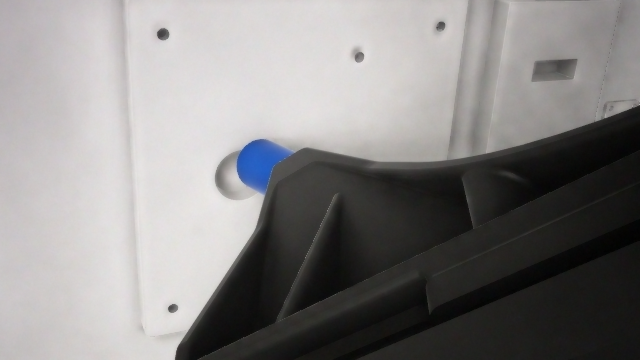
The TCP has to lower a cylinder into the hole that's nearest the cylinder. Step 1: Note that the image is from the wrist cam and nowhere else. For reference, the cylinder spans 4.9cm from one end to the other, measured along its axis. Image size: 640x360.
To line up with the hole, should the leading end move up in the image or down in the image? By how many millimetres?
down, 4.3 mm
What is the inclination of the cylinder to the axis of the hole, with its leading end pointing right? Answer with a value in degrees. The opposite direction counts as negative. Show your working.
Leading end at (259, 163)
10 mm back along its center line: (273, 170)
If it were straight, that would be at (269, 175)
The difference has a component of 4.5 px right
At about 3.2 px/mm, that's 4.5 / 3.2 = 1.4 mm
Its tail end leans asin(1.4 / 10) = 8° that way, so its leading end points left
Answer: -8
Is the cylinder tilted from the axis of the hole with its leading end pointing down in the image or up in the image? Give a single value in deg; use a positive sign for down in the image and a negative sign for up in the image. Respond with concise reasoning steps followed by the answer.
Leading end at (259, 163)
10 mm back along its center line: (273, 170)
If it were straight, that would be at (269, 175)
The difference has a component of 3.8 px up in the image
At about 3.04 px/mm, that's 3.8 / 3.04 = 1.2 mm
Its tail end leans asin(1.2 / 10) = 7° that way, so its leading end points down in the image
Answer: 7
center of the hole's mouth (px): (241, 175)
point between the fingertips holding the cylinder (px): (311, 175)
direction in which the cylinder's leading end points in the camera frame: [-0.51, -0.24, 0.83]
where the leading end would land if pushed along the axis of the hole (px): (256, 160)
